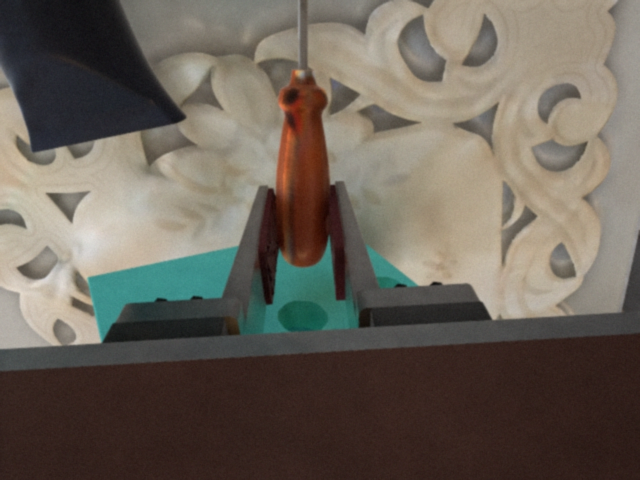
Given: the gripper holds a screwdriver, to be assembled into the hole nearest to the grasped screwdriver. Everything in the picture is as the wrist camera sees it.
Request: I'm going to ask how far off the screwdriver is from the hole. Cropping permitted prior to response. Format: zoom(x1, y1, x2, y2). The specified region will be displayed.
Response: zoom(170, 50, 540, 420)
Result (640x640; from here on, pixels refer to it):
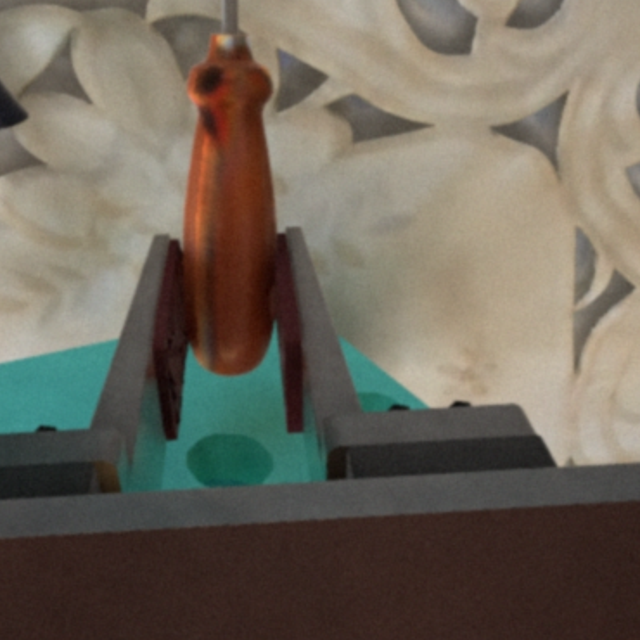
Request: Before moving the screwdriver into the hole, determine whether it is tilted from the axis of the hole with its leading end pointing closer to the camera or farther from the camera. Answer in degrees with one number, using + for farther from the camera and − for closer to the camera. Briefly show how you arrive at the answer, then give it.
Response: If it were straight, the screwdriver would be seen about 57° from end-on
It's seen about 63° from end-on
Its rear end leans 63 - 57 = 6° farther from the camera, so its leading end points closer to the camera
=> -6
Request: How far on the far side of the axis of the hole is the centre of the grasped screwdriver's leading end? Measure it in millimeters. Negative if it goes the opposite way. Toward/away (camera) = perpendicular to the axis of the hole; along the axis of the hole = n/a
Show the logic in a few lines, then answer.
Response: Leading end at (229, 368), hole at (230, 460)
Gap along the axis ≈ 28.9 mm
Pushed straight in, it lands at (220, 466)
Its miss has a component of 6.8 px closer to the camera
Scale that way ≈ 2.69 px/mm
Offset = 6.8 / 2.69 = 2.5 mm
=> -2.5
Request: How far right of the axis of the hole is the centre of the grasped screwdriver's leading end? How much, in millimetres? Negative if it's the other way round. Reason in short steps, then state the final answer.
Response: Leading end at (229, 368), hole at (230, 460)
Gap along the axis ≈ 28.9 mm
Pushed straight in, it lands at (220, 466)
Its miss has a component of 8.4 px left
Scale that way ≈ 4.04 px/mm
Offset = 8.4 / 4.04 = 2.1 mm
=> -2.1
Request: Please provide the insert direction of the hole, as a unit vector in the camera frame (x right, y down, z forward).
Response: [-0.10, 0.86, 0.50]
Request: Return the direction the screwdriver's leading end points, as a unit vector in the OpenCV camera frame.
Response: [-0.02, 0.92, 0.40]
